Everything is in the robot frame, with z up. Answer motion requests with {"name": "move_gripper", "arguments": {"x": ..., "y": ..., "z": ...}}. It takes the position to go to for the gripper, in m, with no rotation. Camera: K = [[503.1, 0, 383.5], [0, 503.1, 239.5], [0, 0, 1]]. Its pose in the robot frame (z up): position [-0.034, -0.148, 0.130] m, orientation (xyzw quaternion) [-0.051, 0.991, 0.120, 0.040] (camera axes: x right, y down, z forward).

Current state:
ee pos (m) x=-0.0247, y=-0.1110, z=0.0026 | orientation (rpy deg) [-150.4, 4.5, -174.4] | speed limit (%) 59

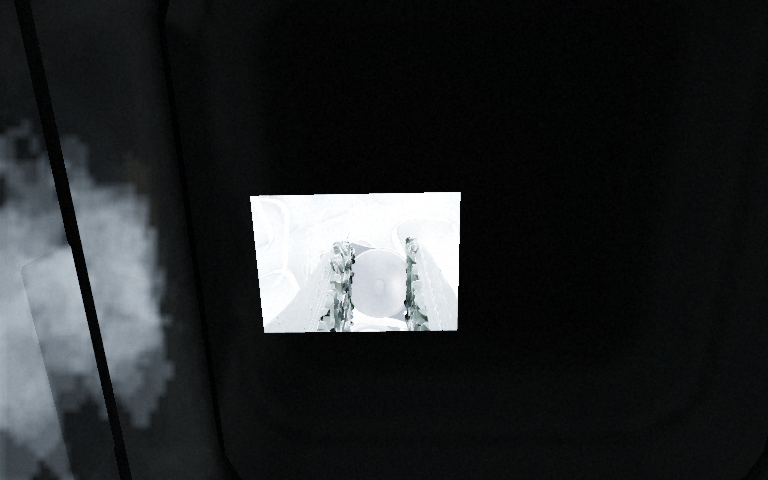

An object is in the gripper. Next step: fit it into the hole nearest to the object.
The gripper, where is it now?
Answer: x=-0.0247, y=-0.1110, z=0.0026

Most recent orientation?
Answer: [-150.4, 4.5, -174.4]
